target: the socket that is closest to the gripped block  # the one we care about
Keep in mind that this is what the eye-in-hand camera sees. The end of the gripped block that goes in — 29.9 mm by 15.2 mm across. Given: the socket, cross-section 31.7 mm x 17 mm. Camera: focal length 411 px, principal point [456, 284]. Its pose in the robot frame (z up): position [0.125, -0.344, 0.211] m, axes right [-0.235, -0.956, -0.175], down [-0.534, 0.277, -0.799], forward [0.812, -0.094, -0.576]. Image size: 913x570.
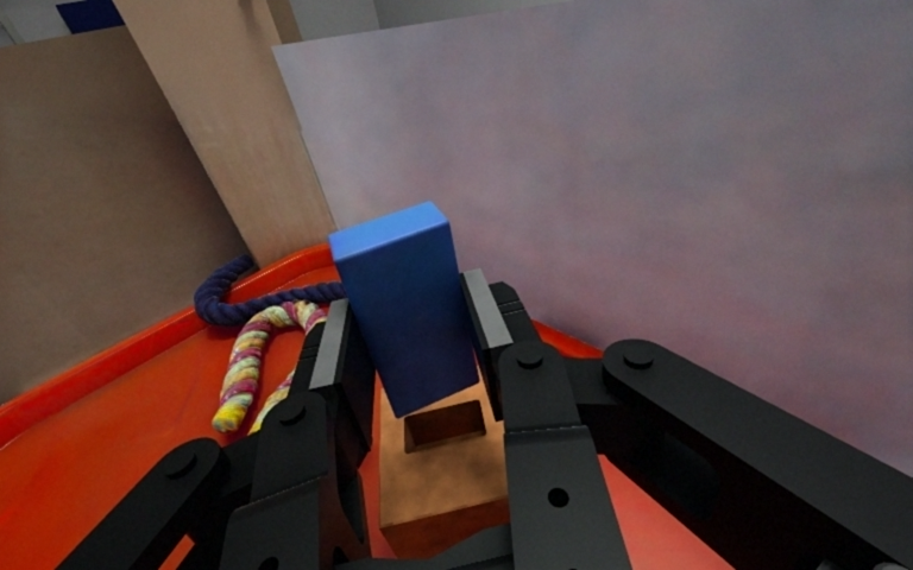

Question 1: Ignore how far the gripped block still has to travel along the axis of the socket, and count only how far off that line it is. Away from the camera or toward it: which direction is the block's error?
Toward the camera.

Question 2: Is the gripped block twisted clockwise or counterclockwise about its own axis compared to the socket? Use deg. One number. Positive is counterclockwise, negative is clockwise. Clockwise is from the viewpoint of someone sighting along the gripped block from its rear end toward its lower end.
13.8

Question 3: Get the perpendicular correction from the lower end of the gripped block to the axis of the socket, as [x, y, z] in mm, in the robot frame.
[5.6, 0.9, 0.0]

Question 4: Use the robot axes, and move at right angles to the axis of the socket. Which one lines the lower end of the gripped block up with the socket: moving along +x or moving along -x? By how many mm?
+x, 5.6 mm

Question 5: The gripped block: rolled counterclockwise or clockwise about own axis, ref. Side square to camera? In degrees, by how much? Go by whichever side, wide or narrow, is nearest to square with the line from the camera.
Counterclockwise, 6.2°

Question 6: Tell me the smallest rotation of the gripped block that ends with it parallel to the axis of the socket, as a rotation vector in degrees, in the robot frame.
[0, 0, 0]

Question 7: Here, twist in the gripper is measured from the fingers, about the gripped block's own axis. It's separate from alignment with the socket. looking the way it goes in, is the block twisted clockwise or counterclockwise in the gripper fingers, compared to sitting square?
counterclockwise

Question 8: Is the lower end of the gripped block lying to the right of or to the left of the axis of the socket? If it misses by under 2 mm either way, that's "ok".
ok

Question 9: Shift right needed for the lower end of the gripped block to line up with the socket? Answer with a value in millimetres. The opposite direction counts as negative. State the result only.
-0.6
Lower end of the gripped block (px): [432, 386]
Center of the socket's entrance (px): [443, 425]
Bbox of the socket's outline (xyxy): [403, 398, 487, 454]
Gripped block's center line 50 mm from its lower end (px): [394, 262]
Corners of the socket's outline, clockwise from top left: [403, 416], [479, 398], [487, 434], [404, 454]
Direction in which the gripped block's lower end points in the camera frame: [0.17, 0.80, 0.57]
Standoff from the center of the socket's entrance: 29.2 mm
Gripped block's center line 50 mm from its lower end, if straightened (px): [393, 262]
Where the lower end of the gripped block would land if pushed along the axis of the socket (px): [448, 436]
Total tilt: 0.1°
